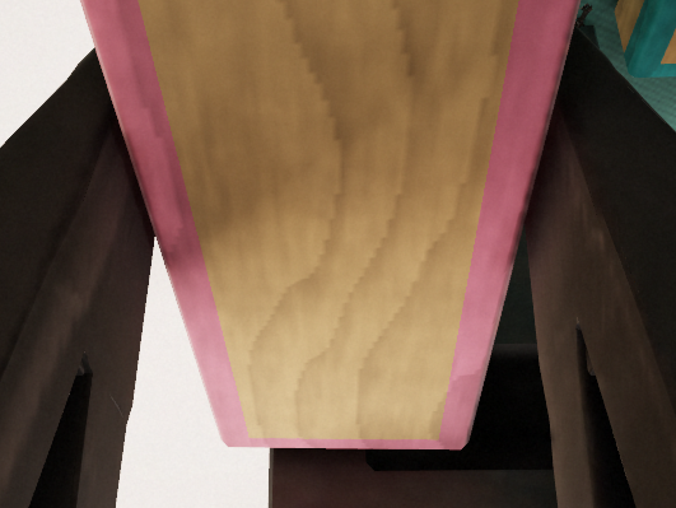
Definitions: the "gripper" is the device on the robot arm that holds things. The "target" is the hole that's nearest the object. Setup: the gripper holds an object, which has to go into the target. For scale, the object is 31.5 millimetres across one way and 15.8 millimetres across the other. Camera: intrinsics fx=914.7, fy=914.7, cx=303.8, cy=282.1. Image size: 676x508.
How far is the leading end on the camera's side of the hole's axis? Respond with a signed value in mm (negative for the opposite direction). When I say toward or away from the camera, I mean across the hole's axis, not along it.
+5

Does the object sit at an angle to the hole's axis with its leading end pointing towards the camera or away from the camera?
Towards

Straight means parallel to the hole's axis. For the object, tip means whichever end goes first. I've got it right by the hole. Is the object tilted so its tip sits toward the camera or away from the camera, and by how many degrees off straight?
Tip toward the camera, 3°

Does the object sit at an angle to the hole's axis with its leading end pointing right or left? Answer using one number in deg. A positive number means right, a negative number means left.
+2

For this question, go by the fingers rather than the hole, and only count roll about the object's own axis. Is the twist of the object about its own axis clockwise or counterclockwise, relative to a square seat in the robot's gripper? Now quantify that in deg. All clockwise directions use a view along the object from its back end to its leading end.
1° clockwise

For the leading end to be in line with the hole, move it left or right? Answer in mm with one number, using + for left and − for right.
-19

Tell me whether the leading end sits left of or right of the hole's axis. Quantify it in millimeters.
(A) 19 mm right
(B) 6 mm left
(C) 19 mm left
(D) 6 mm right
C

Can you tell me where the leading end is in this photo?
(344, 395)

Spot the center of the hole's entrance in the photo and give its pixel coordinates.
(489, 404)

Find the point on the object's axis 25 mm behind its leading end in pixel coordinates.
(341, 295)

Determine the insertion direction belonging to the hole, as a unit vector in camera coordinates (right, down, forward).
[0.03, 0.50, 0.87]

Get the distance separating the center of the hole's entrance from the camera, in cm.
12.8 cm

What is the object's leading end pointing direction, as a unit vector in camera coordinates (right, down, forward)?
[0.05, 0.54, 0.84]

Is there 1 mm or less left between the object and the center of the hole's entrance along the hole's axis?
No

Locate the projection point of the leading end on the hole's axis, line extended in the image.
(494, 391)

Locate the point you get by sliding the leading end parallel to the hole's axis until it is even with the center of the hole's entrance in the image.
(344, 408)
